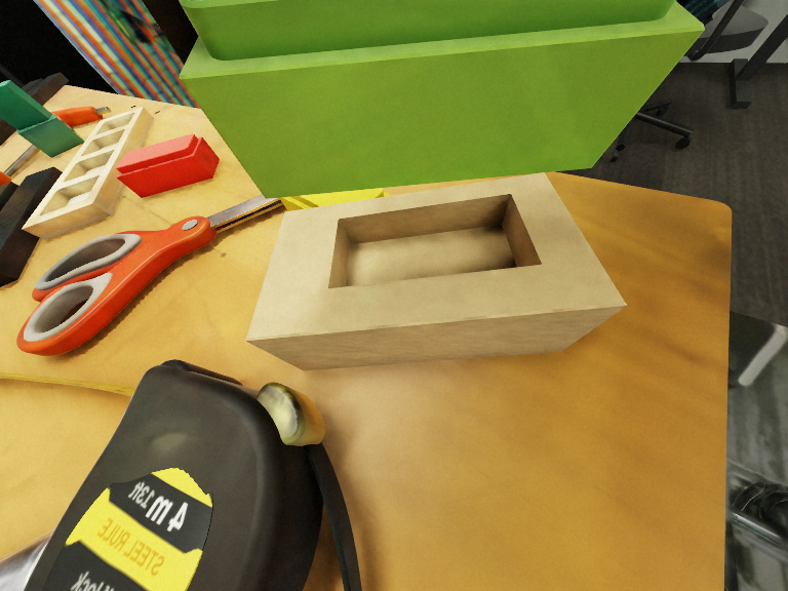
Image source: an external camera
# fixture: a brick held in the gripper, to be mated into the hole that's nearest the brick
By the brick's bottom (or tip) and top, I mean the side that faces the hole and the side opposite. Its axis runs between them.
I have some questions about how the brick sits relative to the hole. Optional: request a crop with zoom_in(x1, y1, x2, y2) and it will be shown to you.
zoom_in(200, 0, 690, 490)
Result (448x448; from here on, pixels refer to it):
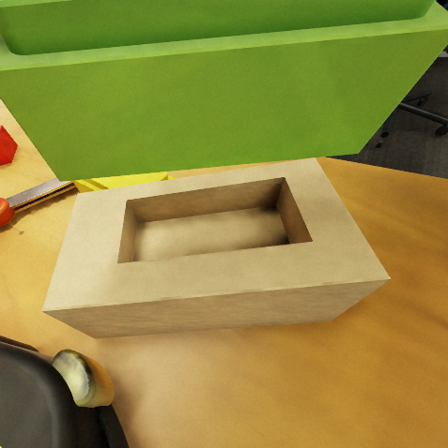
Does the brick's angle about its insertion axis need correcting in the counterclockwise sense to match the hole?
No.
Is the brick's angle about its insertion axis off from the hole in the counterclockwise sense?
Yes.
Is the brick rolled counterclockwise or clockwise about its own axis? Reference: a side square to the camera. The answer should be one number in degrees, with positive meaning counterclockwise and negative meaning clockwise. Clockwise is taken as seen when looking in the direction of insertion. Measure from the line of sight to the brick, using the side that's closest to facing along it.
+9.1
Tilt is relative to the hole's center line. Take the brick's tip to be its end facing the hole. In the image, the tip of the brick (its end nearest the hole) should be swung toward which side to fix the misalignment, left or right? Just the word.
right
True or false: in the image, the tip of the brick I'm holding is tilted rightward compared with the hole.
False
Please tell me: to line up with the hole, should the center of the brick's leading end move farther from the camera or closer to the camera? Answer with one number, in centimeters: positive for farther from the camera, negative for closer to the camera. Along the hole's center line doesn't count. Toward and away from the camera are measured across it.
0.0
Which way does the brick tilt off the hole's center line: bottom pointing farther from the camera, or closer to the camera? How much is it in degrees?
farther, 8.4 degrees
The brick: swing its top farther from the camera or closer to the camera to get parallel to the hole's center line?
farther
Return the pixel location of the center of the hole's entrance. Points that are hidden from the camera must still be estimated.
(206, 217)
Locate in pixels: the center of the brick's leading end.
(200, 119)
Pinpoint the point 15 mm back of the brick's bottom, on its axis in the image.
(205, 33)
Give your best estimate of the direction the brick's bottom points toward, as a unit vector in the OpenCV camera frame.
[0.04, 0.38, 0.92]
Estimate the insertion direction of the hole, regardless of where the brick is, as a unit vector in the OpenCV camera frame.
[0.15, 0.51, 0.85]
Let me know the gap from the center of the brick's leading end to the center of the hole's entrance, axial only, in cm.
3.3 cm
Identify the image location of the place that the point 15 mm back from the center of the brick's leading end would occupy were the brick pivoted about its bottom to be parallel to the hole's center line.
(195, 29)
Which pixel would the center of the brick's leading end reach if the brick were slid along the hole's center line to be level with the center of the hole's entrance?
(205, 218)
